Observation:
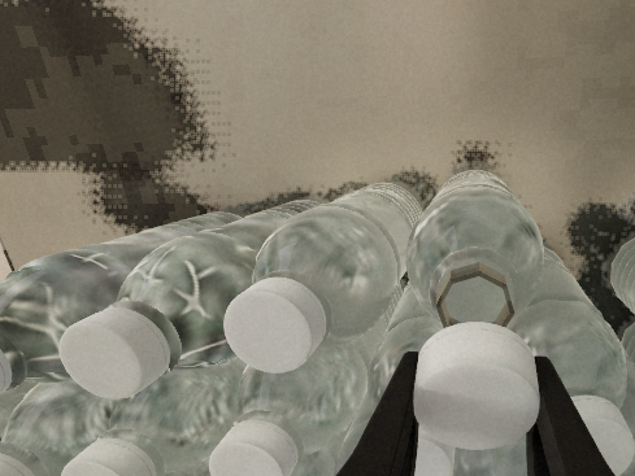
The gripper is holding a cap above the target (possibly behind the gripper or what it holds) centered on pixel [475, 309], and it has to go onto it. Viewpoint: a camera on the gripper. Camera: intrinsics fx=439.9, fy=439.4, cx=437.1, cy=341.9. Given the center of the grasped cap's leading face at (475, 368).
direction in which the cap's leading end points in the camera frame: [0.06, -0.62, 0.78]
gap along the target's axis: 27 mm
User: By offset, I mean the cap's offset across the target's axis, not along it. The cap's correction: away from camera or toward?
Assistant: Toward the camera.
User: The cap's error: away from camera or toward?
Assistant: Away from the camera.
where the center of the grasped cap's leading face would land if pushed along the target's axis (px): (474, 325)
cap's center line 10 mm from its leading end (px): (475, 397)
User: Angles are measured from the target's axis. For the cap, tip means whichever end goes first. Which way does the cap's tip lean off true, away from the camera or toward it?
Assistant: Toward
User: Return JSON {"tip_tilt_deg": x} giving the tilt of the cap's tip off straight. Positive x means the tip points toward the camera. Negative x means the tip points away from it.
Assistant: {"tip_tilt_deg": 14}
